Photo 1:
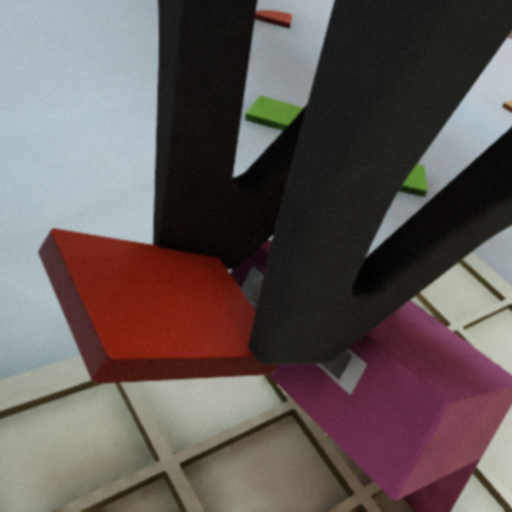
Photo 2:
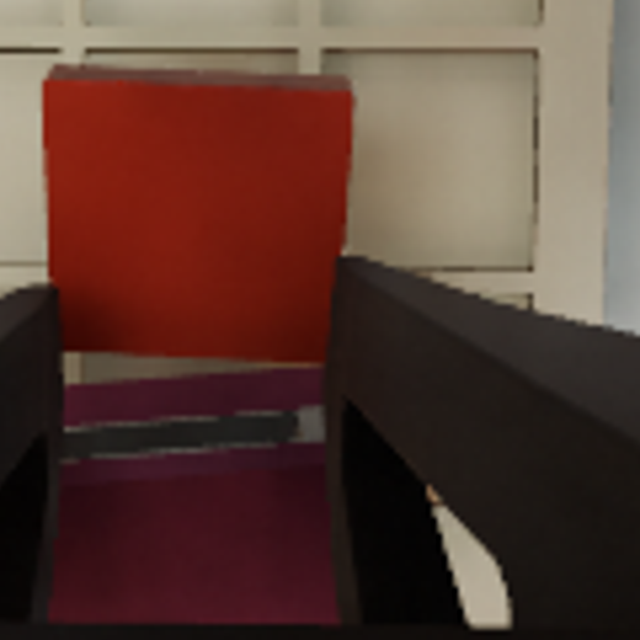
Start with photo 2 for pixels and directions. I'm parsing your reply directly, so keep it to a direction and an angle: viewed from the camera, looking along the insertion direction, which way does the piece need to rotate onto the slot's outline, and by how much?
counterclockwise 9°
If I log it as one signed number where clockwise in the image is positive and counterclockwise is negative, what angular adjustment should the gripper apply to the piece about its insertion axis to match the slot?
-9°
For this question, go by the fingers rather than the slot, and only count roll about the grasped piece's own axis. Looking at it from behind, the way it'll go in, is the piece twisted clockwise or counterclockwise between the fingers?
clockwise
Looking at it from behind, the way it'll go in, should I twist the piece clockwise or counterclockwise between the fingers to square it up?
counterclockwise
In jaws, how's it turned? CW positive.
+4°
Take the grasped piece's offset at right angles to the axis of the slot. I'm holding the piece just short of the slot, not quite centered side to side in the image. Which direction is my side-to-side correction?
Leftward.
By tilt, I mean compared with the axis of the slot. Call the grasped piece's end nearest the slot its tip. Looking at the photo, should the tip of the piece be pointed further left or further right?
It should be pointed further right.
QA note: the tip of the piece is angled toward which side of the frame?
Left
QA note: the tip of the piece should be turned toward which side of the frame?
Right
